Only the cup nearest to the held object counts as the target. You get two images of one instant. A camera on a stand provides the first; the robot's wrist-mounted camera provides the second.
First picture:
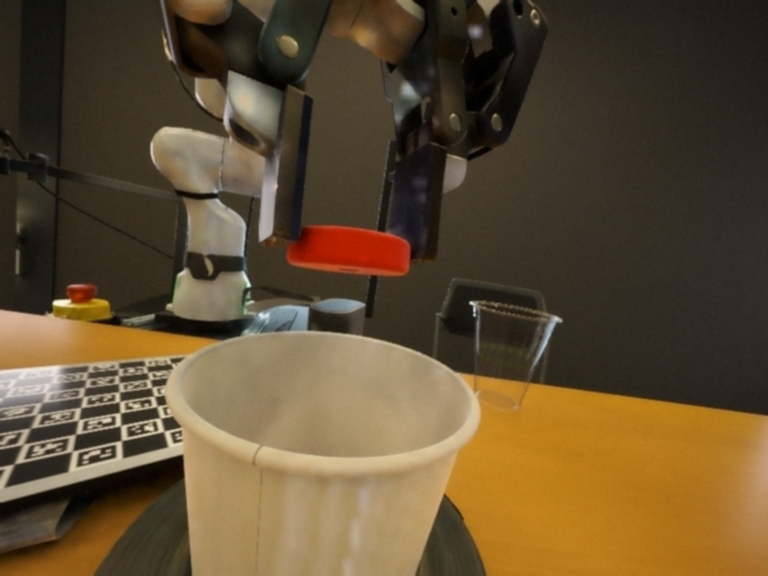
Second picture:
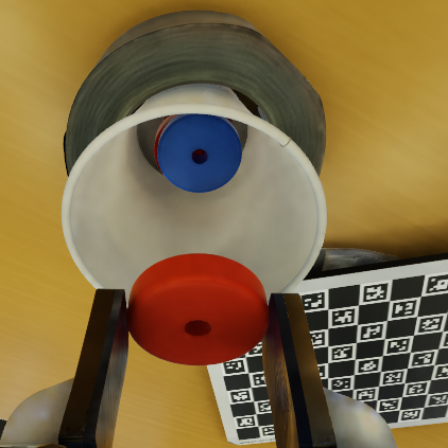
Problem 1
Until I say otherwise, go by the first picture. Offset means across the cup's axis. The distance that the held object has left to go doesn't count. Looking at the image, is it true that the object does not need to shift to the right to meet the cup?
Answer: No

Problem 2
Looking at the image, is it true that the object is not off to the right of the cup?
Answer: Yes

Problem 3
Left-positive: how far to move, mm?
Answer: -0.6 mm

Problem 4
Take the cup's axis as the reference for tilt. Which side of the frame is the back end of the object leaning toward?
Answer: Left

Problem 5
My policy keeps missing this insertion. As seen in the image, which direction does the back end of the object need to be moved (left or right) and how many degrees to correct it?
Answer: Right, 3 degrees

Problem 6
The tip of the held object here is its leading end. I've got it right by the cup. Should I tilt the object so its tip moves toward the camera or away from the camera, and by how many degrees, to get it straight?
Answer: Tip away from the camera, 7°

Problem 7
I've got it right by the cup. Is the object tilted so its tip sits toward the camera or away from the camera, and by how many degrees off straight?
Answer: Tip toward the camera, 7°

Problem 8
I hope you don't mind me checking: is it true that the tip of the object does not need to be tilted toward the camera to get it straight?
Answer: Yes
